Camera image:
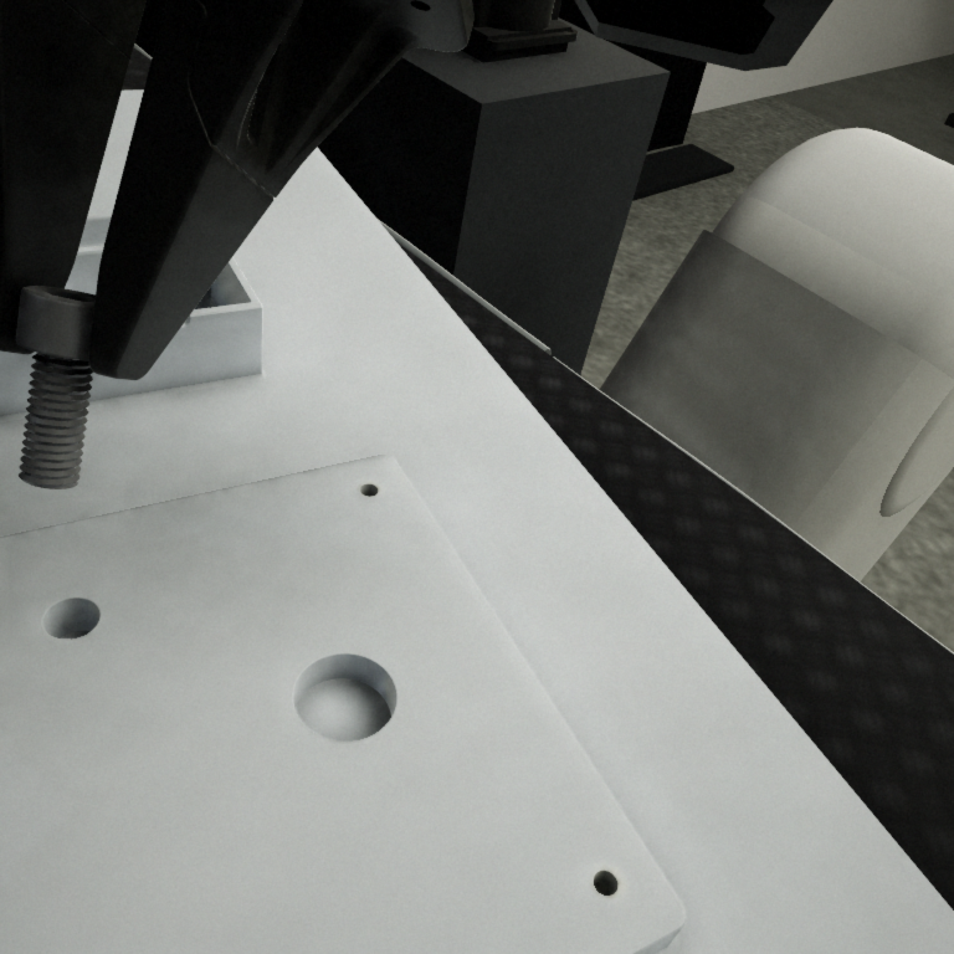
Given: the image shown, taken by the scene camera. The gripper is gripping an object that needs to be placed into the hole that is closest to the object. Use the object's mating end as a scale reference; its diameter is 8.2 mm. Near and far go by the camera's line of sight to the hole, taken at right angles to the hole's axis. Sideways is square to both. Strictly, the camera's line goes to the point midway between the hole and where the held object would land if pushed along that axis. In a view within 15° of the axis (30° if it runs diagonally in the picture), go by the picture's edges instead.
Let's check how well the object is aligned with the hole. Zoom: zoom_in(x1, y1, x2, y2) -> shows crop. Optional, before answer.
zoom_in(0, 200, 480, 680)
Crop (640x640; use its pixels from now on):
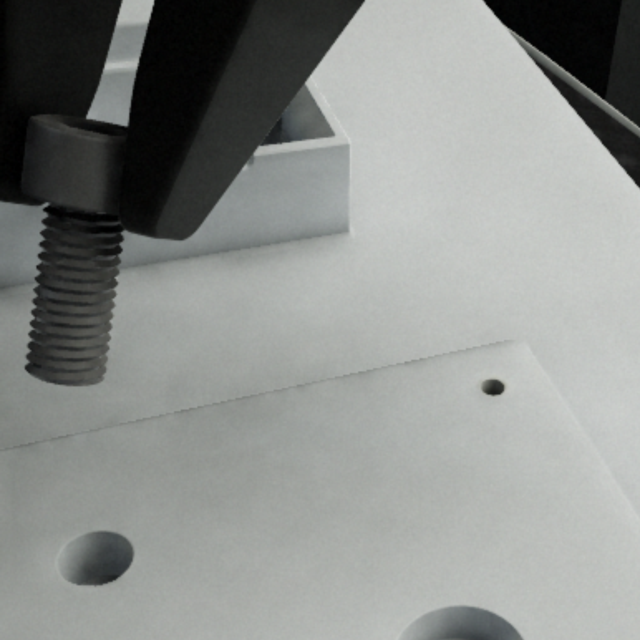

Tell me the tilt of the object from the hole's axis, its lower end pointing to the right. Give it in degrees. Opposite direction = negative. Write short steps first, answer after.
Lower end at (65, 374)
20 mm back along its center line: (87, 200)
If it were straight, that would be at (36, 231)
The difference has a component of 57.4 px to the right
At about 10.45 px/mm, that's 57.4 / 10.45 = 5.5 mm
Its rear end leans asin(5.5 / 20) = 16° that way, so its lower end points to the left
Answer: -16

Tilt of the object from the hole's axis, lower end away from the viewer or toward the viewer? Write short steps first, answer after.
If it were straight, the object would be seen about 48° from end-on
It's seen about 72° from end-on
Its rear end leans 72 - 48 = 24° away from the viewer, so its lower end points toward the viewer
Answer: Toward

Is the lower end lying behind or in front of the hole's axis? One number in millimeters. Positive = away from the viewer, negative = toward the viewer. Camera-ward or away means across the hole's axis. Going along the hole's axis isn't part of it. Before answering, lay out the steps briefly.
Lower end at (65, 374), hole at (95, 557)
Gap along the axis ≈ 31.7 mm
Pushed straight in, it lands at (101, 553)
Its miss has a component of 2.6 px away from the viewer
Scale that way ≈ 5.95 px/mm
Offset = 2.6 / 5.95 = 0.4 mm
Answer: 0.4

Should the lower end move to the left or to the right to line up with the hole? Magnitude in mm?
Left, 0.8 mm

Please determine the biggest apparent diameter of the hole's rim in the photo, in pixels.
76 px

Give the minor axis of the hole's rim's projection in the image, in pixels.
53 px

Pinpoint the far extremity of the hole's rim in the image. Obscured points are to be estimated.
(90, 531)
